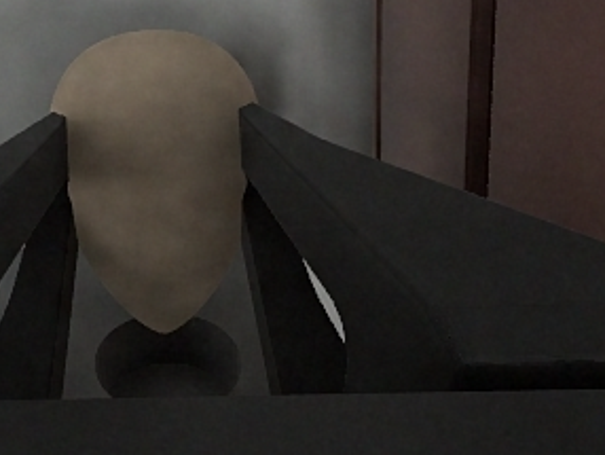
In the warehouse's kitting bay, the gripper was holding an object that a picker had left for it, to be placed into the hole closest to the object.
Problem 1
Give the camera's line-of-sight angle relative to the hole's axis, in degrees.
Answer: 51.5°
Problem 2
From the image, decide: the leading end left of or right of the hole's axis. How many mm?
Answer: left, 0.3 mm
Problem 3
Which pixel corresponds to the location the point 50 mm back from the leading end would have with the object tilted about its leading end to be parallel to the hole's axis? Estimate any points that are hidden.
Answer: (153, 74)
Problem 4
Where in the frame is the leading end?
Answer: (164, 332)
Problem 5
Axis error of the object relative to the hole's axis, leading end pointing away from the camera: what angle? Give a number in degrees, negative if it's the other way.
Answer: -10.8
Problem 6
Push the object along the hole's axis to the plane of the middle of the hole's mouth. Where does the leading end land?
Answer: (164, 337)
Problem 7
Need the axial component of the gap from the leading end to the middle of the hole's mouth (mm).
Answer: 1.1 mm
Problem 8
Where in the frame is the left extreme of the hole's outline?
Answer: (94, 359)
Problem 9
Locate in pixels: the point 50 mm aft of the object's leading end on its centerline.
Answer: (151, 67)
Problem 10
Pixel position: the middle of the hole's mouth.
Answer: (167, 358)
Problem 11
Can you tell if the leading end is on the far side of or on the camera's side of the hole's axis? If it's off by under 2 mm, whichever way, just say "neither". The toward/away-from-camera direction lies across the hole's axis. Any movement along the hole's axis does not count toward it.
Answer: far side
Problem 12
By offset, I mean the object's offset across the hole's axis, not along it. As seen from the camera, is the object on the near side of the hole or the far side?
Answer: far
